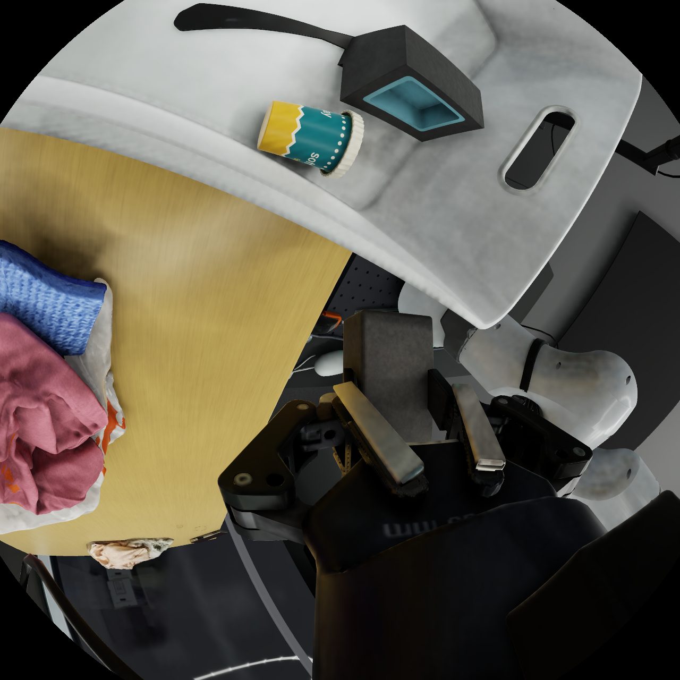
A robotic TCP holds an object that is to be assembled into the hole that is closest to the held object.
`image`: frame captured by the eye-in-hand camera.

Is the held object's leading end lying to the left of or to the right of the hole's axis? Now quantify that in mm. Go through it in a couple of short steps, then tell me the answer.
Leading end at (387, 317), hole at (416, 107)
Gap along the axis ≈ 143.3 mm
Pushed straight in, it lands at (398, 111)
Its miss has a component of 18.0 px to the left
Scale that way ≈ 1.51 px/mm
Offset = 18.0 / 1.51 = 11.9 mm
Answer: left, 11.9 mm
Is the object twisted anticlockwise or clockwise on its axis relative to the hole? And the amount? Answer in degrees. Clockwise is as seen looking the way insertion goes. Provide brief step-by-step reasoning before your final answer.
Across its leading end, its midline runs from (351, 314) to (418, 320)
Matched to the hole, that would run from (358, 311) to (411, 321)
So it's rolled about 17° anticlockwise
Answer: anticlockwise, 17°
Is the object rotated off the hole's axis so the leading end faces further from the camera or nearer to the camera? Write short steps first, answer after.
If it were straight, the object would be seen about 99° from end-on
It's seen about 78° from end-on
Its tail end leans 99 - 78 = 21° nearer to the camera, so its leading end points further from the camera
Answer: further
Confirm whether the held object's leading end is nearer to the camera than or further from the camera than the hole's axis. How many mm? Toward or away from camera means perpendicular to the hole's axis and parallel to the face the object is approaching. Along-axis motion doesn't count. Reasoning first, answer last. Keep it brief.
Leading end at (387, 317), hole at (416, 107)
Gap along the axis ≈ 143.3 mm
Pushed straight in, it lands at (398, 111)
Its miss has a component of 4.6 px further from the camera
Scale that way ≈ 0.75 px/mm
Offset = 4.6 / 0.75 = 6.1 mm
Answer: further, 6.1 mm
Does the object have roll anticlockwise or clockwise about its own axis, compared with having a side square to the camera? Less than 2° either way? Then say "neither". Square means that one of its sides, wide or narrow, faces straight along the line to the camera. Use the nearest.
clockwise
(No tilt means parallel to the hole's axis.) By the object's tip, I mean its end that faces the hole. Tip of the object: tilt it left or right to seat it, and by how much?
Right by 8°
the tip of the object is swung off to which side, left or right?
left
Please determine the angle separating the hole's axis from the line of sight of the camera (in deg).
56°
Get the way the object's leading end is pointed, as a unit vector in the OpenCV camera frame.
[0.00, -0.99, 0.12]
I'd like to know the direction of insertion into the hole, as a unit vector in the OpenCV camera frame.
[0.06, -0.97, -0.25]
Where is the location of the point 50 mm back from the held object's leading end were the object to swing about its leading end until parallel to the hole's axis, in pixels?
(379, 389)
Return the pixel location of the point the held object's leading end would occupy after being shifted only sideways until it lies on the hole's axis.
(406, 320)
